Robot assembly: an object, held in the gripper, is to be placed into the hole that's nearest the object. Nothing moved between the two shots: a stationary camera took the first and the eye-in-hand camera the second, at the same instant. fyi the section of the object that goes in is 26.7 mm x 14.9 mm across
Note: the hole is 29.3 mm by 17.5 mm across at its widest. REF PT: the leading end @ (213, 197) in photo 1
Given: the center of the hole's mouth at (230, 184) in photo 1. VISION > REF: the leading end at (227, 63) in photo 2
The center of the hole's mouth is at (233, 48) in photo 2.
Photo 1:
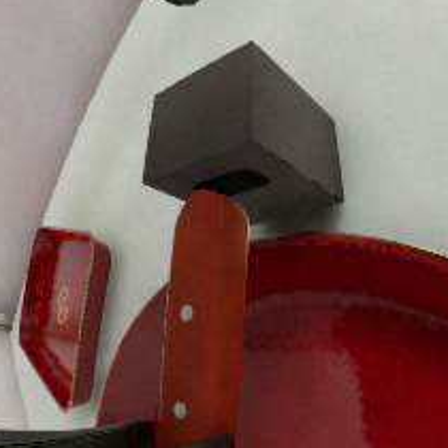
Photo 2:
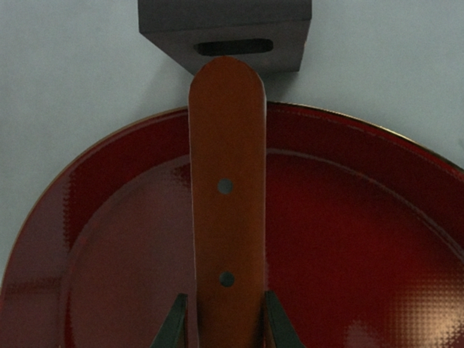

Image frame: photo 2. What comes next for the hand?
Swing the object's tail end 5 deg farther from the camera, pivoting on its leading end. Move the object 3 mm right and 8 mm farther from the camera. Then push it straight in.
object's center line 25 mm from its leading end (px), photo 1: (207, 264)
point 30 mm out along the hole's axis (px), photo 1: (230, 262)
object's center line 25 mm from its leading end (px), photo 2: (228, 134)
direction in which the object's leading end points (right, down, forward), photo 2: [-0.02, -1.00, 0.00]
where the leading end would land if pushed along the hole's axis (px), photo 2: (226, 41)
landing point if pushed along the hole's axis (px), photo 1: (214, 178)
